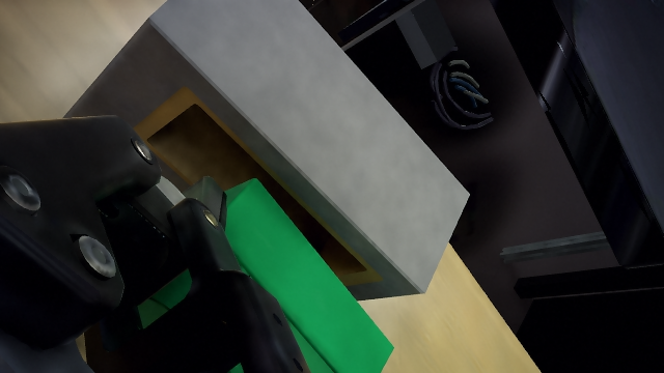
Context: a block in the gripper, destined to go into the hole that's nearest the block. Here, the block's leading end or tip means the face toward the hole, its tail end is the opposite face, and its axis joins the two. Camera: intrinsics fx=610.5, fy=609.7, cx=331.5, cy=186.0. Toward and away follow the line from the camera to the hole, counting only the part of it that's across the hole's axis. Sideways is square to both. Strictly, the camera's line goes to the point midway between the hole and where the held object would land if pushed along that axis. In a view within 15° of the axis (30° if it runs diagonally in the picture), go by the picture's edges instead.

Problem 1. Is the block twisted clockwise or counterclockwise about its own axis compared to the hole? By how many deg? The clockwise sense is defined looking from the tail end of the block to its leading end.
1° clockwise
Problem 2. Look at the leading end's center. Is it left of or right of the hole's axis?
right
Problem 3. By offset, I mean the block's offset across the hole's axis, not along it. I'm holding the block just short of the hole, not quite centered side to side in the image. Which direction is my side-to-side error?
Rightward.
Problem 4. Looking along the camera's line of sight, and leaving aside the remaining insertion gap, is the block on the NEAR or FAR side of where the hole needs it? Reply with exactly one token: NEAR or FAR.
FAR
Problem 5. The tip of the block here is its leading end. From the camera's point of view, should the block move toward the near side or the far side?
Toward the near side.
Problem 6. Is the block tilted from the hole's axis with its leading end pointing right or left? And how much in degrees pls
5° right
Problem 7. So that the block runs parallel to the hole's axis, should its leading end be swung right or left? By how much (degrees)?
5° left
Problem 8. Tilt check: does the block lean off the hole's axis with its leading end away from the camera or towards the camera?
away
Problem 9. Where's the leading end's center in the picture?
(294, 274)
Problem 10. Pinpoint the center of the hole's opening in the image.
(255, 204)
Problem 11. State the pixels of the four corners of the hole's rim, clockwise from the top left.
(145, 140), (195, 102), (368, 270), (301, 281)
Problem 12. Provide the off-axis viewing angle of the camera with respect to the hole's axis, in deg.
62
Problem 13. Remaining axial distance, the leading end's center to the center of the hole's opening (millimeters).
8 mm
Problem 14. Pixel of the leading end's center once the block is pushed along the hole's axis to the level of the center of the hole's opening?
(307, 254)
